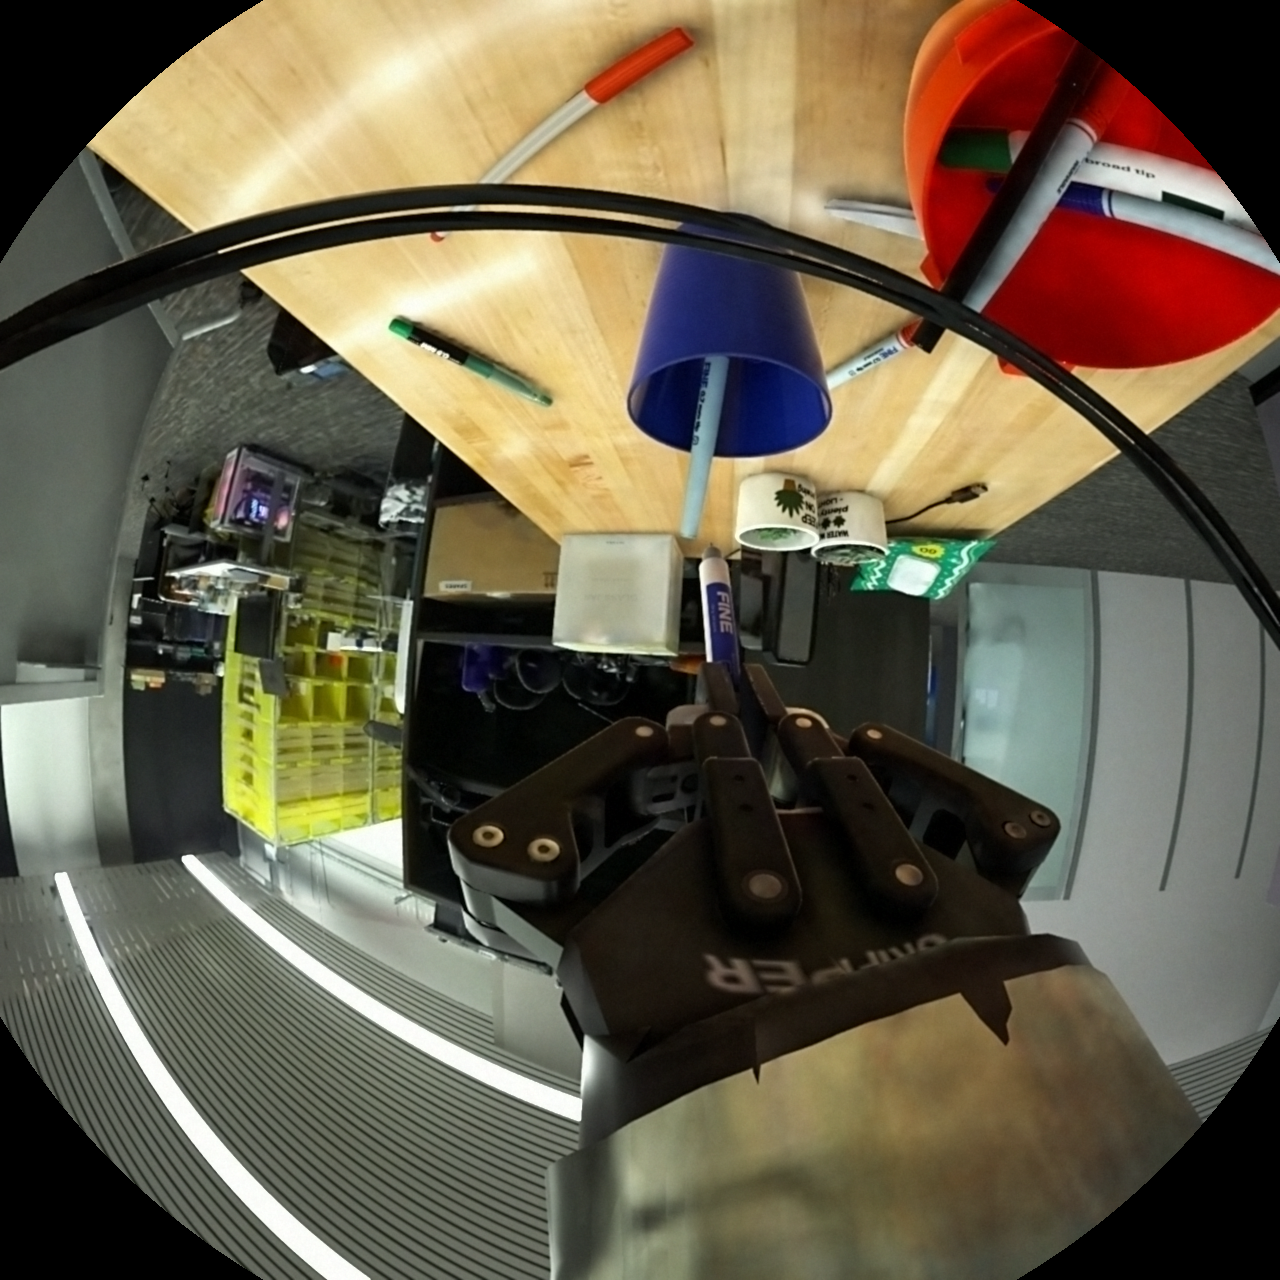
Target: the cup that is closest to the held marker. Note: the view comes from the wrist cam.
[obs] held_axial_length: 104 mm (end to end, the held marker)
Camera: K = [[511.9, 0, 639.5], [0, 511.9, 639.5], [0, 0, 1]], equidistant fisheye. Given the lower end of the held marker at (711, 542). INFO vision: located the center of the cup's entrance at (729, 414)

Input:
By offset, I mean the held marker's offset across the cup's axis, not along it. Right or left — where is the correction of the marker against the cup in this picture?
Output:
Right
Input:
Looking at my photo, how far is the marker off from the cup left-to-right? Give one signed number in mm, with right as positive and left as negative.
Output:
-6.2 mm
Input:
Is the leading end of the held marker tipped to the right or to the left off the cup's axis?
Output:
left
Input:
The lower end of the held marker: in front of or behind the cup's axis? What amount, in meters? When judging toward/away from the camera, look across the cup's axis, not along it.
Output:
0.0324 m behind
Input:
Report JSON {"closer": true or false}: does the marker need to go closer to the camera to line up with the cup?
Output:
{"closer": true}
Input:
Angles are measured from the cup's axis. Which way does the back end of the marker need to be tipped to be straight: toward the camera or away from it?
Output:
The back end needs to be tipped away from the camera.
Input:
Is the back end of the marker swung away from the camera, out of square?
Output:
No
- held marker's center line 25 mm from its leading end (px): (715, 585)
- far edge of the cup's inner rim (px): (727, 456)
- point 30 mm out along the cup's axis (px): (728, 482)
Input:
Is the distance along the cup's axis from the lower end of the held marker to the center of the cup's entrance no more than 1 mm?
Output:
no
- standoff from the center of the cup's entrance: 0.0447 m
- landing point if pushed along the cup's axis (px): (714, 449)
